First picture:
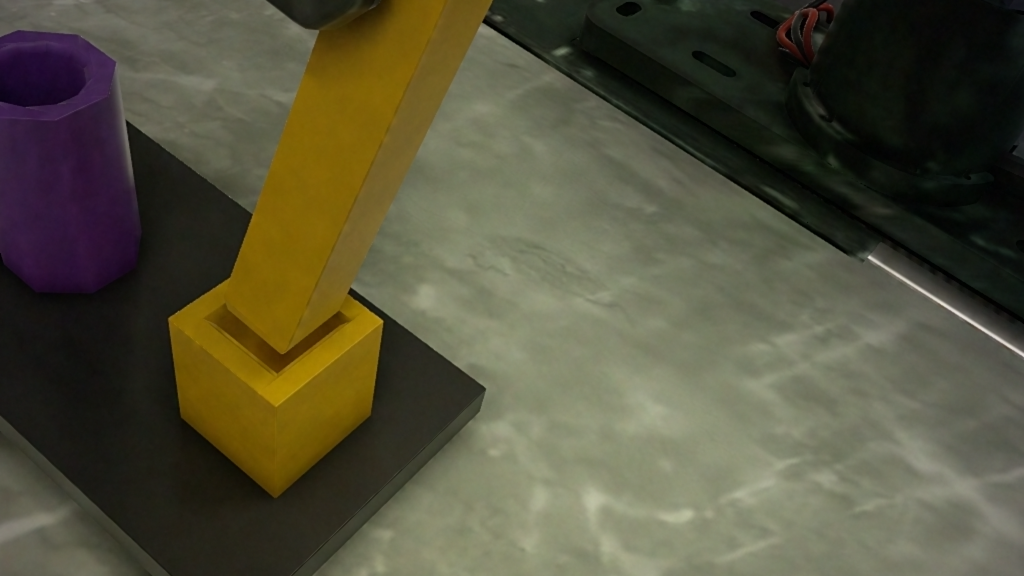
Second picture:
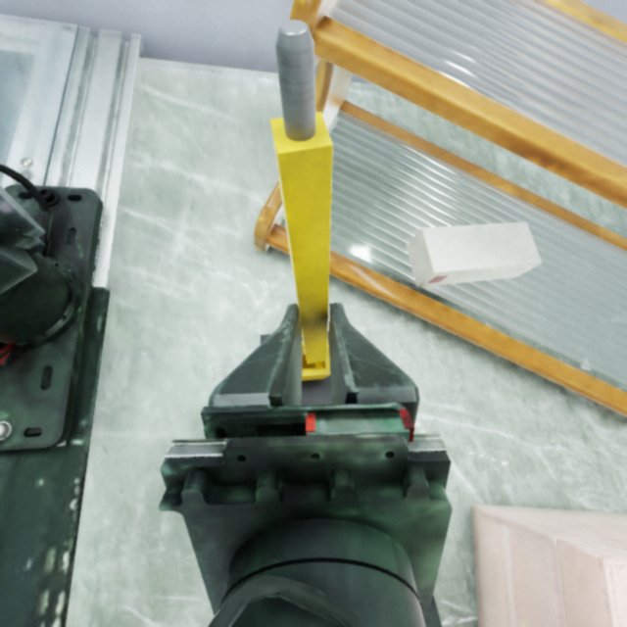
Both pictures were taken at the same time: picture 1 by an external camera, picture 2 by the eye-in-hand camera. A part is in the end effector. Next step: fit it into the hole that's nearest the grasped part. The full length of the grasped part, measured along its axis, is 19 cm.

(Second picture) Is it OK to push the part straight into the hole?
No. Swing the part's upper end 11° right and 9° down in the image, pivoting on its bottom. Roll it 5° clockwise, as seen from its upper end. Shift the part 1 mm left and 2 mm down in the image. Then push it straight in.

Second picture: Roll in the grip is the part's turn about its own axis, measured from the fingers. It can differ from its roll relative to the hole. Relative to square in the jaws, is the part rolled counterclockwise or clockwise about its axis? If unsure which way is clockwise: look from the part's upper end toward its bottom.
Counterclockwise
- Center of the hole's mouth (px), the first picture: (278, 319)
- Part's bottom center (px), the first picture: (278, 314)
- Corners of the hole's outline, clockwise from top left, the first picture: (206, 318), (280, 268), (348, 320), (276, 375)
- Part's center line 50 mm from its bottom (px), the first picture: (375, 88)
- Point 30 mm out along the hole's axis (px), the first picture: (279, 193)
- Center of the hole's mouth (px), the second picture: (312, 357)
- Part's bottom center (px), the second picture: (315, 354)
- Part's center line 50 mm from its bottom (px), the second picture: (313, 324)
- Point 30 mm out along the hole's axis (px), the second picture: (320, 349)
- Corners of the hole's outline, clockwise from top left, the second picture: (299, 346), (322, 345), (325, 368), (301, 370)
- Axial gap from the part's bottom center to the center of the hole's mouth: 4 mm
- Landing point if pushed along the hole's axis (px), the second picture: (314, 355)
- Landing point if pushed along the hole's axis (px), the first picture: (277, 329)

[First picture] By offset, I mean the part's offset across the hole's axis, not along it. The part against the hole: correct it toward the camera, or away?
away

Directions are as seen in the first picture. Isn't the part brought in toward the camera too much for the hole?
Yes
